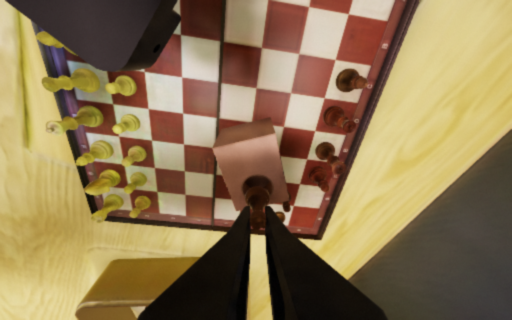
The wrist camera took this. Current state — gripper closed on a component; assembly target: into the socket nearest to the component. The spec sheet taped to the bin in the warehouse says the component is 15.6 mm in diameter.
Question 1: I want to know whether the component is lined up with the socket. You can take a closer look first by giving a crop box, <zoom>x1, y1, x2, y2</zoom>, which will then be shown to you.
<zoom>200, 150, 300, 250</zoom>
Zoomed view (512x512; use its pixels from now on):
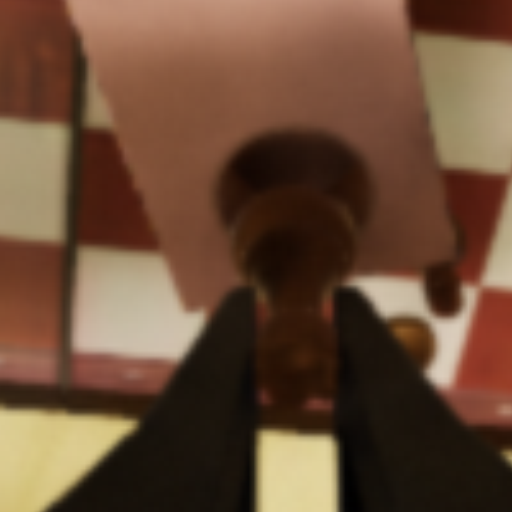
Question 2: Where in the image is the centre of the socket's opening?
(294,197)
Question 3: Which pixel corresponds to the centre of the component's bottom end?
(293,235)
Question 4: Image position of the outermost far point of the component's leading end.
(295,285)
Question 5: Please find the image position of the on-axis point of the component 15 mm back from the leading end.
(295,316)
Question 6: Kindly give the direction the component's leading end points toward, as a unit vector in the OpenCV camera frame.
[-0.01, -0.43, 0.90]
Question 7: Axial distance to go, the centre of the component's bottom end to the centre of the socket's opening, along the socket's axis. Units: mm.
8.4 mm
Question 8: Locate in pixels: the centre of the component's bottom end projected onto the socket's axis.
(295,236)
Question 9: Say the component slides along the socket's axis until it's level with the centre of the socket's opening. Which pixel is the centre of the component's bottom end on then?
(292,196)
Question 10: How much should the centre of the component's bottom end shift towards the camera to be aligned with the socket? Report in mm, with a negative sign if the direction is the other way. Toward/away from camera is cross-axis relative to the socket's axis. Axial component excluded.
-0.1
